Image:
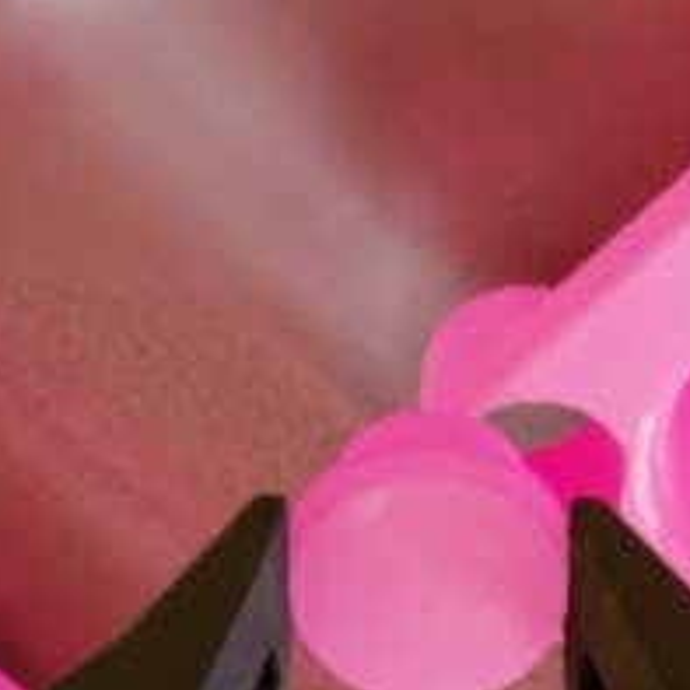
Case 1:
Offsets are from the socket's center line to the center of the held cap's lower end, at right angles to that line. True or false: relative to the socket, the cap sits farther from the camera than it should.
False

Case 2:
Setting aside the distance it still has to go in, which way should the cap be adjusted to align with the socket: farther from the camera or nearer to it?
Farther

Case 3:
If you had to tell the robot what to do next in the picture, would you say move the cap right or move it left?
I'd say move it right.

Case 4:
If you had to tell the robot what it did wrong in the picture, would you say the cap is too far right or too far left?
I'd say it's too far left.

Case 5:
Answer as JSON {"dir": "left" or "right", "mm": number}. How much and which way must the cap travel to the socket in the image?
{"dir": "right", "mm": 11.7}
